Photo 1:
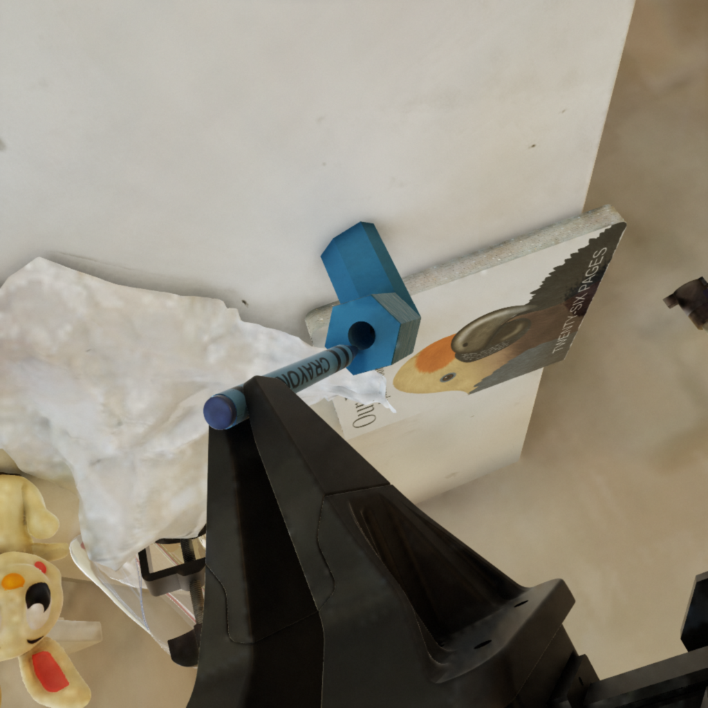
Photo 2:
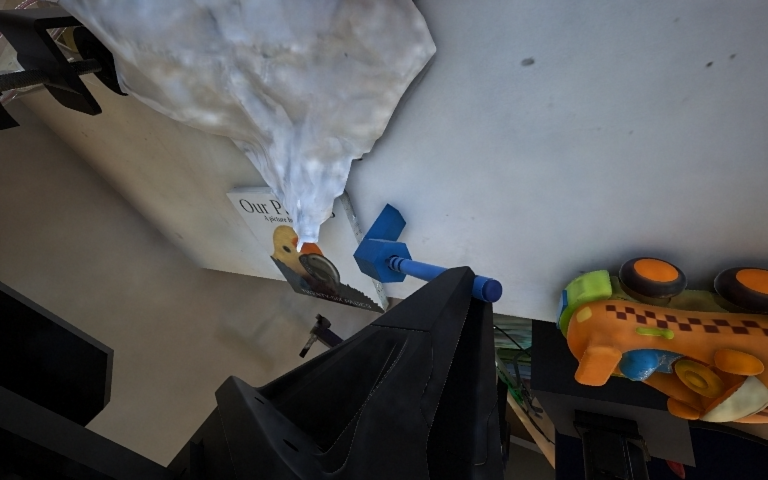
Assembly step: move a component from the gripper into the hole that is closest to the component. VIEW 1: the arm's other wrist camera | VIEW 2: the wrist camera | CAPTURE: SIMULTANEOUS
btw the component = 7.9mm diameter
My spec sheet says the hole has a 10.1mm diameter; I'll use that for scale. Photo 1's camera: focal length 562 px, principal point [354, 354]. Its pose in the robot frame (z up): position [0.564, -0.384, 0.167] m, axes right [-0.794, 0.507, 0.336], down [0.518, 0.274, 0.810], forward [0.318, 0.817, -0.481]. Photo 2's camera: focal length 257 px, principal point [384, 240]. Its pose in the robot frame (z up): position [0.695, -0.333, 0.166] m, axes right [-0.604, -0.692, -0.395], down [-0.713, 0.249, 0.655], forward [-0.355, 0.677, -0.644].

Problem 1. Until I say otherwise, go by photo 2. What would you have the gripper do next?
Tilt the component's back end 3° away from the camera, pivoting on its leading end. Move the component 5.8 mm away from the camera. Then push it straight in.
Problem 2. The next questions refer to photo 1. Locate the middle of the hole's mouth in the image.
[361, 335]
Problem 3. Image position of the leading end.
[354, 350]
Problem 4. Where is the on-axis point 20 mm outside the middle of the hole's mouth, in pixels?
[343, 341]
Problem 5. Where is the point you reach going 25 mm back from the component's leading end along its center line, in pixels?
[326, 363]
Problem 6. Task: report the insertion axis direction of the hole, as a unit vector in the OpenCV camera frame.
[0.30, -0.12, 0.95]
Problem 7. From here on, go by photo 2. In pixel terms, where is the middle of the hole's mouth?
[394, 262]
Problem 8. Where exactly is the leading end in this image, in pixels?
[387, 261]
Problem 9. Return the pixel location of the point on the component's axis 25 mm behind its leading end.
[405, 266]
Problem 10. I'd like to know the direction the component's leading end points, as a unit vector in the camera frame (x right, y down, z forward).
[-0.39, -0.04, 0.92]
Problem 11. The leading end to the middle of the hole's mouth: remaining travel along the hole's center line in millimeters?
0.8 mm
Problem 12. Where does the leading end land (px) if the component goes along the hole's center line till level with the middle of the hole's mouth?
[386, 260]
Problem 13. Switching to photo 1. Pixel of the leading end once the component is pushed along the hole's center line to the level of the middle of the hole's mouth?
[354, 350]
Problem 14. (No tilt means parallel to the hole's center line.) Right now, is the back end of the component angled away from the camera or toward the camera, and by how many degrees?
Away from the camera, 3 degrees
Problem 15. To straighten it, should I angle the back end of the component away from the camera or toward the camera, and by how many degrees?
Toward the camera, 3 degrees
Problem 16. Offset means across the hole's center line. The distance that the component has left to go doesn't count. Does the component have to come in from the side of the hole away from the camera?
Yes
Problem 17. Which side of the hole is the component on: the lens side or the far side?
the far side
